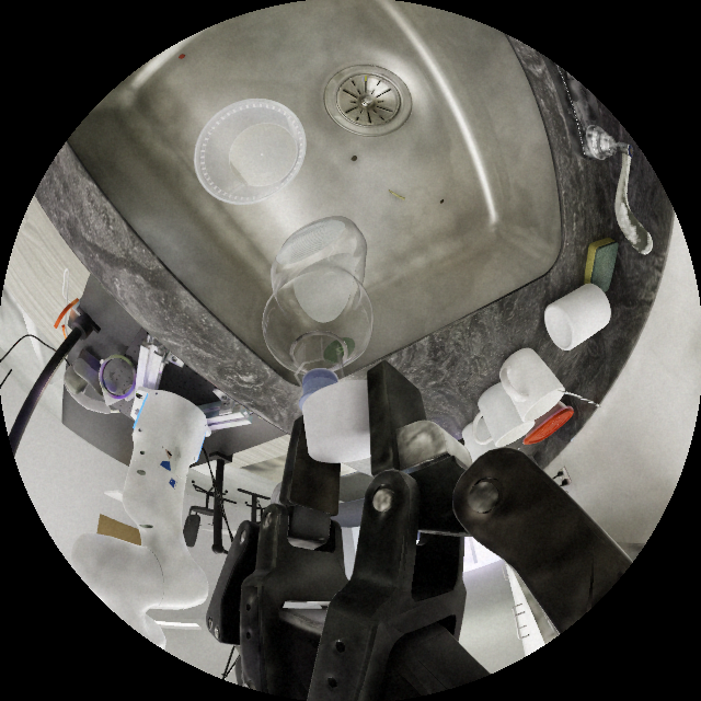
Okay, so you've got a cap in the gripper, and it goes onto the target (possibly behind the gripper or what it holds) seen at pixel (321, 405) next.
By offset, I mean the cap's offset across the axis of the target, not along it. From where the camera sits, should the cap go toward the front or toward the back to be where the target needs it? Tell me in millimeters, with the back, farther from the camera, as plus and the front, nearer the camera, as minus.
+18 mm
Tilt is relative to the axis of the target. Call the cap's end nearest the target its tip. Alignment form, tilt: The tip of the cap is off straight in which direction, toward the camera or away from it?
The tip is off straight by 8° toward the camera.
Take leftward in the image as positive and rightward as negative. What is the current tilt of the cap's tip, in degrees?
4°
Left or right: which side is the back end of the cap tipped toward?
Right
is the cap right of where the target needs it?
yes
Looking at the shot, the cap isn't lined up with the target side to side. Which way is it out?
Right
